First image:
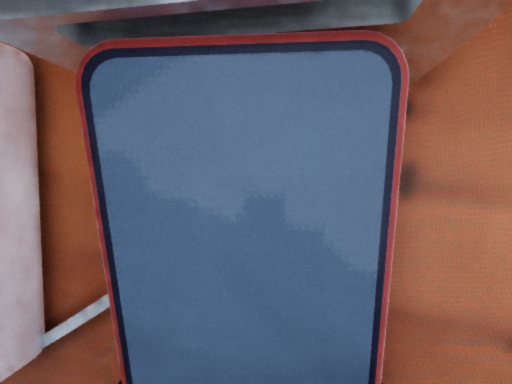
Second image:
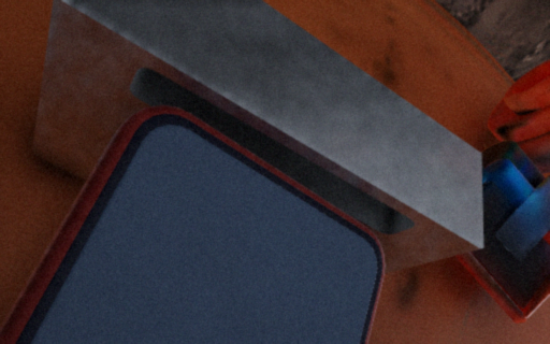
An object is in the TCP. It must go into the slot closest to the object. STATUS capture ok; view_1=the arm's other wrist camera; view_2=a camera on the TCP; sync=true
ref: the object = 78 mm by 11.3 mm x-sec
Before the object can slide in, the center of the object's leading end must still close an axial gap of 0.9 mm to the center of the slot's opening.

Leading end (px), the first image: (238, 37)
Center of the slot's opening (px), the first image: (225, 24)
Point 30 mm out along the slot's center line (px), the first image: (227, 161)
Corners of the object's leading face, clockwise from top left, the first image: (88, 37), (390, 26), (374, 37), (110, 46)
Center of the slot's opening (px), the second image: (284, 163)
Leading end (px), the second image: (279, 177)
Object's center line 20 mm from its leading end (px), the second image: (251, 250)
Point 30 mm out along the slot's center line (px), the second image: (251, 279)
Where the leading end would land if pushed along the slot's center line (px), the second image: (280, 174)
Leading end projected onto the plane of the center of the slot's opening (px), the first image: (238, 33)
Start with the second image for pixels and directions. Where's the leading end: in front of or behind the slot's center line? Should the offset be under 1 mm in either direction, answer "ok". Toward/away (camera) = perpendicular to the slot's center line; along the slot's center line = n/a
Behind
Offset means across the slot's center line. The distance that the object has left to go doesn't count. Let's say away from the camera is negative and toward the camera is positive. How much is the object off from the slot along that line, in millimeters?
-5.3 mm
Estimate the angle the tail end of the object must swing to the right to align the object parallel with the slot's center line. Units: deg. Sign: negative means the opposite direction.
4
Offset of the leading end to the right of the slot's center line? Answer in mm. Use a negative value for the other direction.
-0.3
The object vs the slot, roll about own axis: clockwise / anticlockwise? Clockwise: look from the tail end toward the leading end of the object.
Clockwise
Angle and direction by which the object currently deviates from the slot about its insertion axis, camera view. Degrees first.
7° clockwise
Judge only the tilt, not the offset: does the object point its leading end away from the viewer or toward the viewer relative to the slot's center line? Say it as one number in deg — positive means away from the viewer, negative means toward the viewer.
-9
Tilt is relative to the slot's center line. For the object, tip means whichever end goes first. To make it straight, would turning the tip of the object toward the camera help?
No
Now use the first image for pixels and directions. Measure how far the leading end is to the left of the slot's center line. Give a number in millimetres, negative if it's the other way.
-2.9
